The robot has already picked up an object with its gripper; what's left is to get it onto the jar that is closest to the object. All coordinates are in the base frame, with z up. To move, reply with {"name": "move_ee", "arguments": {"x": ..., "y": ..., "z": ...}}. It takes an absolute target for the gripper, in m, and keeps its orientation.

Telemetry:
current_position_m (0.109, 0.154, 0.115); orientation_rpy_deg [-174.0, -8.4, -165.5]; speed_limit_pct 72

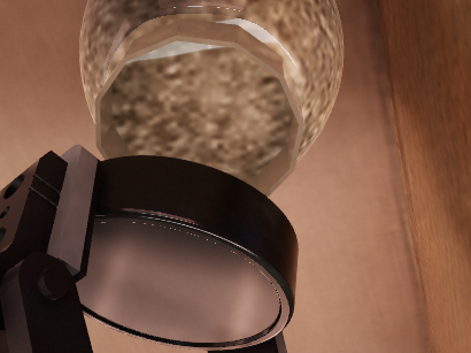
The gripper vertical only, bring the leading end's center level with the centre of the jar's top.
{"name": "move_ee", "arguments": {"x": 0.109, "y": 0.154, "z": 0.098}}
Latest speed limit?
72%
